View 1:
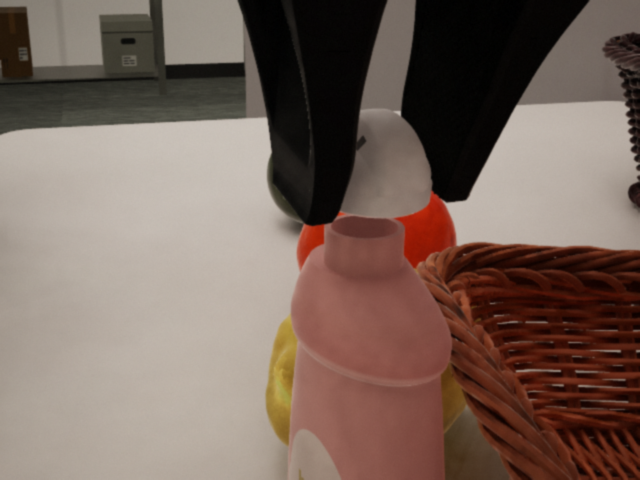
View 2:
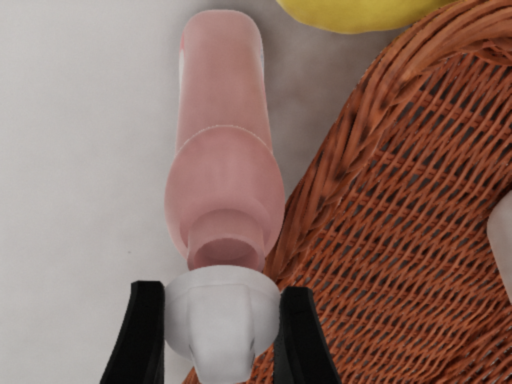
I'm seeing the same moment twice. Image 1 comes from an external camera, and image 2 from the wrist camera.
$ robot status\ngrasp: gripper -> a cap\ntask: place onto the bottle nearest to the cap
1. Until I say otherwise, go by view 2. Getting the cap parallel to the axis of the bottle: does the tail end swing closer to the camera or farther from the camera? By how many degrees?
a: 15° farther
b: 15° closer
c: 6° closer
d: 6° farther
c
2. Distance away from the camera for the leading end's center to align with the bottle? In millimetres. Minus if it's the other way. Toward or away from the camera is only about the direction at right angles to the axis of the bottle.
-3.4
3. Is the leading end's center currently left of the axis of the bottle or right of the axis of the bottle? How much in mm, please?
left, 1.5 mm
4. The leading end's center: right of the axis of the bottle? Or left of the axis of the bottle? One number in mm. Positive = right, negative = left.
-1.5
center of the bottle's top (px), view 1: (364, 226)
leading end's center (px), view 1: (367, 194)
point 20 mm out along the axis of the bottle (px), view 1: (366, 143)
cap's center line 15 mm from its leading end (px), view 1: (375, 132)
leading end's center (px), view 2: (220, 300)
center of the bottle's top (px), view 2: (226, 262)
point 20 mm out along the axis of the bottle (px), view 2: (227, 328)
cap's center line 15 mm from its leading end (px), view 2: (222, 357)
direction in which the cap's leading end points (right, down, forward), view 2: [-0.07, -0.70, 0.71]
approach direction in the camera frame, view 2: [-0.05, -0.62, 0.78]
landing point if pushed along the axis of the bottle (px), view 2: (220, 272)
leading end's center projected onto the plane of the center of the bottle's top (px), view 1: (366, 231)
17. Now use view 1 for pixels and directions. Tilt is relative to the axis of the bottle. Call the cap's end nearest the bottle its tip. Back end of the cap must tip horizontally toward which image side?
Left
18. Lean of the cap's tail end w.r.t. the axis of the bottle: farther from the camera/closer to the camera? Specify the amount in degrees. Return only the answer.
closer, 5°
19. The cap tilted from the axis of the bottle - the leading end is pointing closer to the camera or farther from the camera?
farther
